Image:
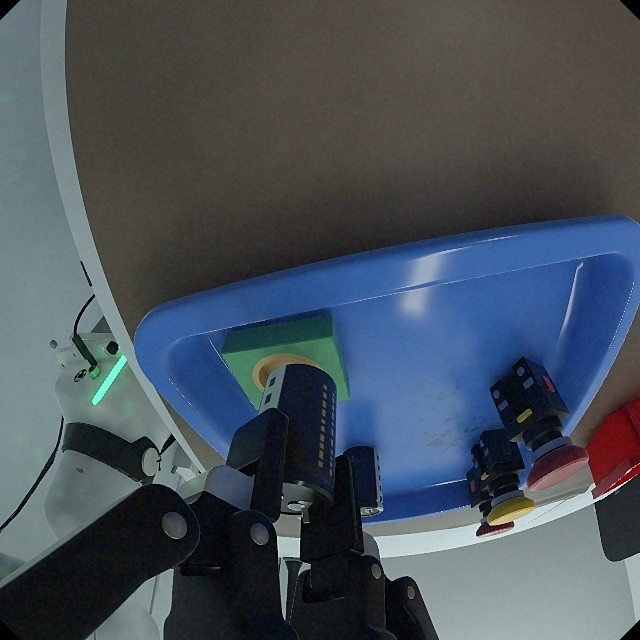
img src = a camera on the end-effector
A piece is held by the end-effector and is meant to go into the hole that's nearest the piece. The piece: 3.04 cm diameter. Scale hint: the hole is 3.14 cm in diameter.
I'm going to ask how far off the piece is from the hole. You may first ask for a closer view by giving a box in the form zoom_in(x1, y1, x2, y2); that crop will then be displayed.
zoom_in(60, 240, 400, 580)
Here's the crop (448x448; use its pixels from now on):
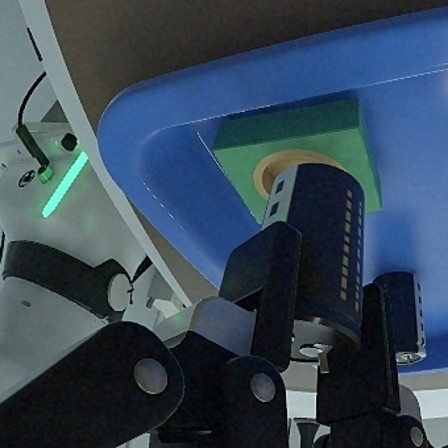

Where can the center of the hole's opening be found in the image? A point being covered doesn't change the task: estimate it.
(301, 184)

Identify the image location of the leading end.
(318, 196)

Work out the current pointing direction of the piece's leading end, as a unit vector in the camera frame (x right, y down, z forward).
[0.06, -0.53, 0.85]

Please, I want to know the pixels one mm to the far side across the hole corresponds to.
1.7

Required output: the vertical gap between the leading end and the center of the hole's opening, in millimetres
18.0 mm

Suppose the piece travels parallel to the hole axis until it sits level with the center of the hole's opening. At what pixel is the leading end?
(321, 156)

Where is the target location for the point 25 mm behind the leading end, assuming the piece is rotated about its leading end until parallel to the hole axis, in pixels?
(312, 263)

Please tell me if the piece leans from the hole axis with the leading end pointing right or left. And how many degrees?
Right, 3°

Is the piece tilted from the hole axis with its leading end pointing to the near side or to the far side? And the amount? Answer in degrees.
Far side, 6°

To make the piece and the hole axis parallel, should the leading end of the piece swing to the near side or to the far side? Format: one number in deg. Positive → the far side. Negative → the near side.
-6

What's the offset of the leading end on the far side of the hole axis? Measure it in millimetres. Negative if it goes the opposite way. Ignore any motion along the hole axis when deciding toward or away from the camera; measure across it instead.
-16.4

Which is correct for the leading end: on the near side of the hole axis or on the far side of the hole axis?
Near side
